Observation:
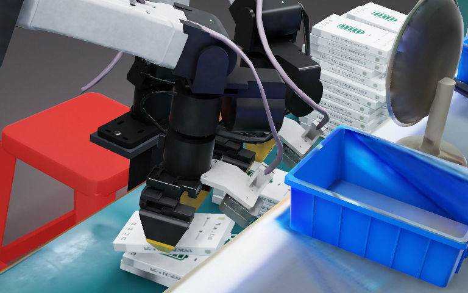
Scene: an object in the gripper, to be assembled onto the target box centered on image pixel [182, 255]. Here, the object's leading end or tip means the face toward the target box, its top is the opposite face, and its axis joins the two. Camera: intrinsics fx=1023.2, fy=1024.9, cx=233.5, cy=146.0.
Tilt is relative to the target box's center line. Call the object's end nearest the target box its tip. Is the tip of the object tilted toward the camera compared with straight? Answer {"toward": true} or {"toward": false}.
{"toward": true}
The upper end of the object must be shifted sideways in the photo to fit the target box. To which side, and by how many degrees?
Right, 13°
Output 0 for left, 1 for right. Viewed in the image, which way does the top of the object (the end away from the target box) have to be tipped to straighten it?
1
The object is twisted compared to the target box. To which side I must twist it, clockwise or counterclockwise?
Clockwise
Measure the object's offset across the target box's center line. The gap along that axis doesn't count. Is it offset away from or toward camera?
Toward
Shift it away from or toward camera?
Away
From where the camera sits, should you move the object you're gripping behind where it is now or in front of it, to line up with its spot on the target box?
Behind
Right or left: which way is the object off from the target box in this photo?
It's off to the left.
